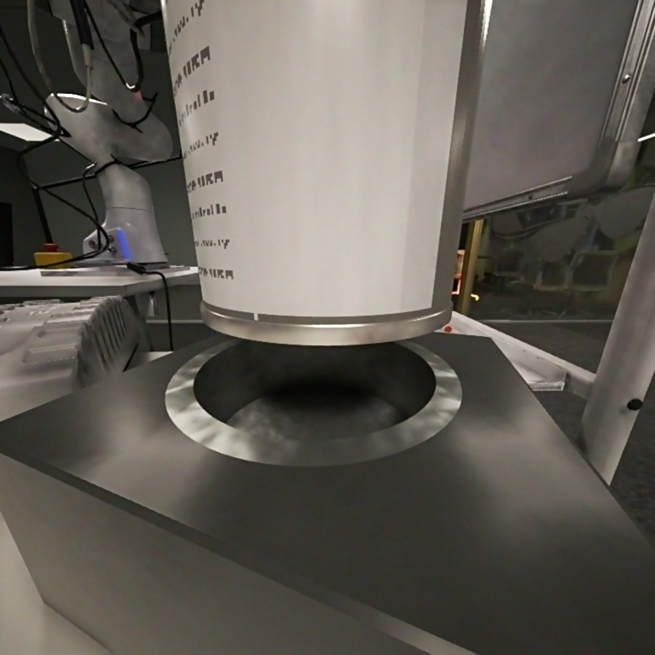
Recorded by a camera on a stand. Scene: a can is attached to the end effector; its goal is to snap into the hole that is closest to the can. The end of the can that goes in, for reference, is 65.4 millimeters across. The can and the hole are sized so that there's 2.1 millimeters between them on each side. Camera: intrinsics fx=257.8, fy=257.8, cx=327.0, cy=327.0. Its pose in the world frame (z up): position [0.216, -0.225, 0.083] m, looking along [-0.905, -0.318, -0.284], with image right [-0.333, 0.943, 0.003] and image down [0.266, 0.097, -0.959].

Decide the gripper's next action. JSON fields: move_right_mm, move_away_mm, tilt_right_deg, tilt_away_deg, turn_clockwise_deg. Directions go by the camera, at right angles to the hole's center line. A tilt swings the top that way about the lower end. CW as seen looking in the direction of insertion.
{"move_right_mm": -3.0, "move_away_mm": 1.6, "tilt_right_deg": 0, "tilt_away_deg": 0, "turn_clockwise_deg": 0}
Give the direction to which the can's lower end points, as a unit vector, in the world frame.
[-0.01, 0.00, -1.00]
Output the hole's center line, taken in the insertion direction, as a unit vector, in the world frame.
[0.00, 0.00, -1.00]
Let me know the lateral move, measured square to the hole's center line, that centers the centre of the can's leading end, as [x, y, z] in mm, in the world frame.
[-0.4, -3.4, 0.0]
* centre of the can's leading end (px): [326, 305]
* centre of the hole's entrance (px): [316, 362]
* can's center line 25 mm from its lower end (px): [326, 210]
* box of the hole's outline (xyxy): [193, 330, 435, 440]
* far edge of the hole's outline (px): [318, 330]
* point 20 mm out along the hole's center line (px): [316, 299]
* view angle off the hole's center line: 65.8 degrees
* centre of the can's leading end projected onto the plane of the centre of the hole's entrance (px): [326, 364]
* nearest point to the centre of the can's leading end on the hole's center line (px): [316, 304]
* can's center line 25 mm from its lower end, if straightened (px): [327, 211]
